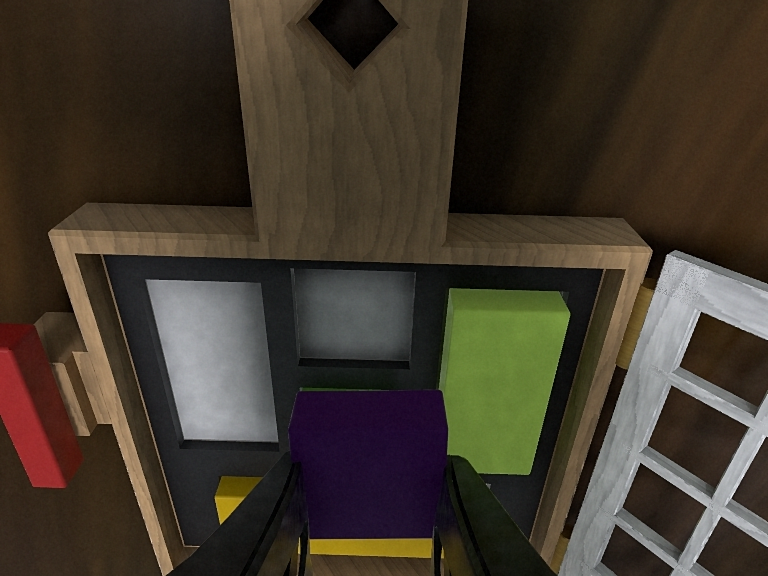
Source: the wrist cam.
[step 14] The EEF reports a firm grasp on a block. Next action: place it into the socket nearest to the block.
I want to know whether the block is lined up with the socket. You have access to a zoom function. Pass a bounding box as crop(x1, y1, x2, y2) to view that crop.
crop(180, 140, 550, 510)
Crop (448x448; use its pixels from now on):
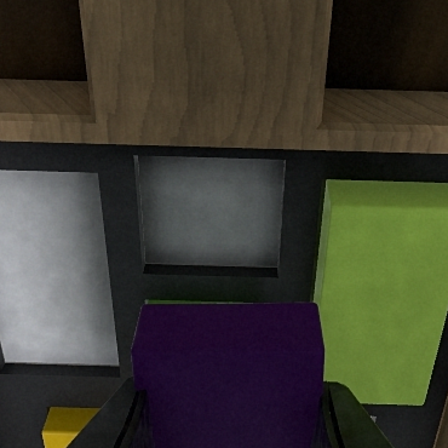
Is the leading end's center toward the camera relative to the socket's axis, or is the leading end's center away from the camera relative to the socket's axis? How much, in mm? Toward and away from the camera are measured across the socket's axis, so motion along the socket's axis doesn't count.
4 mm away
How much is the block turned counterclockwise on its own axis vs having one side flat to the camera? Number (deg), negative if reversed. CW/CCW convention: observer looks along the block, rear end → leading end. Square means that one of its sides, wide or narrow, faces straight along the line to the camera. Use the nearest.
+3
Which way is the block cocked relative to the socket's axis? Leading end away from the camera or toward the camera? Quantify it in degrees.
5° away
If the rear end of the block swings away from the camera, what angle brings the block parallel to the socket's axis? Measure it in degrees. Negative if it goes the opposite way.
+5
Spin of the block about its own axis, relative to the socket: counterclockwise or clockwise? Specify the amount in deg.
2° counterclockwise
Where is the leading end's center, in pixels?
(231, 368)
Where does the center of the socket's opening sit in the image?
(210, 220)
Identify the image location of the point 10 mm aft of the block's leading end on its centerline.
(230, 416)
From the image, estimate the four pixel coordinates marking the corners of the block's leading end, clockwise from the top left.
(141, 301), (318, 300), (312, 428), (154, 429)
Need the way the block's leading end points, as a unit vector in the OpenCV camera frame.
[0.00, -0.44, 0.90]
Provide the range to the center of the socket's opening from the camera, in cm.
13.2 cm
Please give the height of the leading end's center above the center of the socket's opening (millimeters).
35
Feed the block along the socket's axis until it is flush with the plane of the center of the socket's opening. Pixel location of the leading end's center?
(237, 239)
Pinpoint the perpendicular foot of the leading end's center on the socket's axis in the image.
(195, 346)
